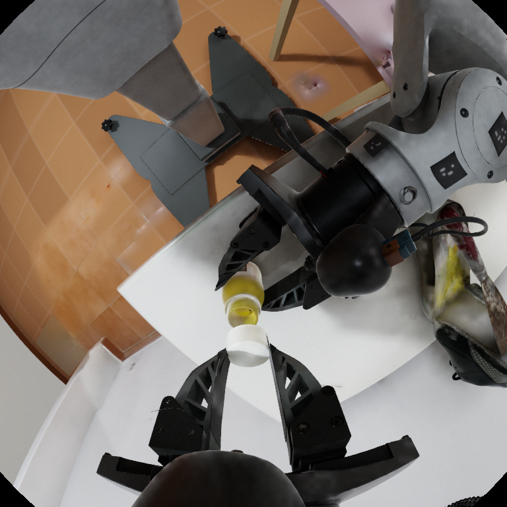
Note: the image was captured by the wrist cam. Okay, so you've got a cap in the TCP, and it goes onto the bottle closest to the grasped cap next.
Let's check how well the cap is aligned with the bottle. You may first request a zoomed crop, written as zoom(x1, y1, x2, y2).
zoom(190, 290, 290, 390)
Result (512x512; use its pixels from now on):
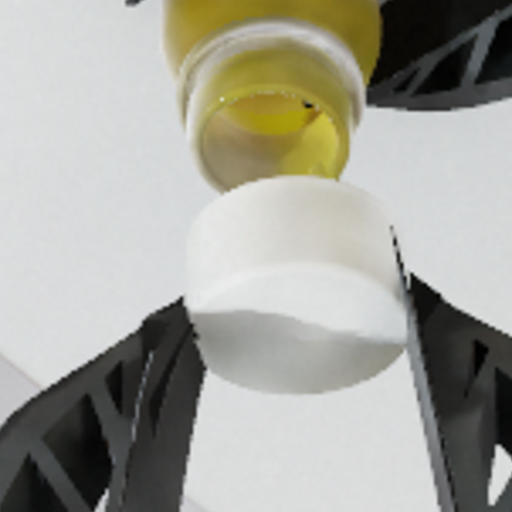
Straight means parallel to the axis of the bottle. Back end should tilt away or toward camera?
toward
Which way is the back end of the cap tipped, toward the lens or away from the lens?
Away from the lens
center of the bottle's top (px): (274, 154)
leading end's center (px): (296, 247)
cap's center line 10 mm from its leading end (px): (297, 301)
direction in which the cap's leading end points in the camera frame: [-0.04, -0.48, 0.88]
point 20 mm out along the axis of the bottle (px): (275, 235)
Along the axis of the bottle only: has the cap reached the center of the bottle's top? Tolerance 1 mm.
no
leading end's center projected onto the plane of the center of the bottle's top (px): (293, 154)
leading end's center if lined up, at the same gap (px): (275, 247)
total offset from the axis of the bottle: 0.29 cm
